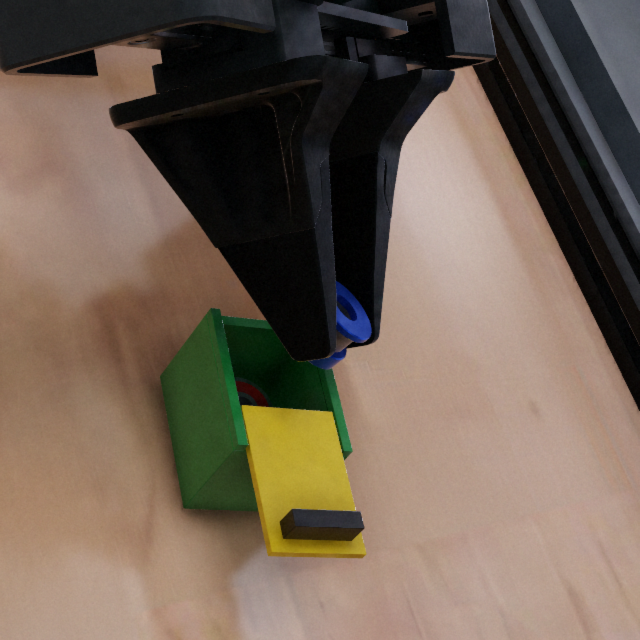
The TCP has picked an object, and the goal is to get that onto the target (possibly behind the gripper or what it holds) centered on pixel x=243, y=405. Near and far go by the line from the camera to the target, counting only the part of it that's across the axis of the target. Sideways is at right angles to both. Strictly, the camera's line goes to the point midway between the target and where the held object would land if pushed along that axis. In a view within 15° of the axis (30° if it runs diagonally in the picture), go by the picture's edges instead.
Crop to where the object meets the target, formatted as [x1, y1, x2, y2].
[160, 290, 360, 490]
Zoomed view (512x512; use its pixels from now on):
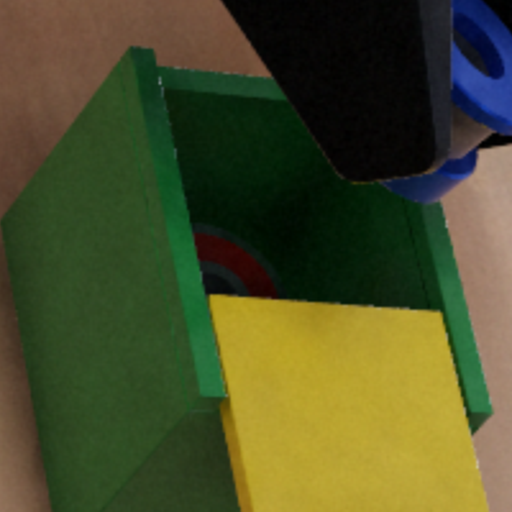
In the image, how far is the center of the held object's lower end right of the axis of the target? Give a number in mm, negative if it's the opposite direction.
1.5
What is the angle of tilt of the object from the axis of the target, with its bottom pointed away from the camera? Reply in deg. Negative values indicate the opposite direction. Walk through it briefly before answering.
Bottom at (376, 125)
10 mm back along its center line: (446, 68)
If it were straight, that would be at (421, 71)
The difference has a component of 24.4 px away from the camera
At about 6.9 px/mm, that's 24.4 / 6.9 = 3.5 mm
Its top leans asin(3.5 / 10) = 20° that way, so its bottom points towards the camera
=> -20
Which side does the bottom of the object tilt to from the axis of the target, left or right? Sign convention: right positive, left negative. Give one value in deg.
-10
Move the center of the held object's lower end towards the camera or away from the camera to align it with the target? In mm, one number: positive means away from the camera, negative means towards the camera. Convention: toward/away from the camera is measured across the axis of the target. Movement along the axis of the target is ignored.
-3.8
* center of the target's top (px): (214, 296)
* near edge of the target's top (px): (170, 349)
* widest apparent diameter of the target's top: 177 px
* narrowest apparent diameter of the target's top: 133 px
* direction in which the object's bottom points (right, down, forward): [-0.71, 0.58, 0.39]
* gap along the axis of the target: 32.2 mm
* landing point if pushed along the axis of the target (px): (241, 285)
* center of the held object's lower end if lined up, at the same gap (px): (348, 135)
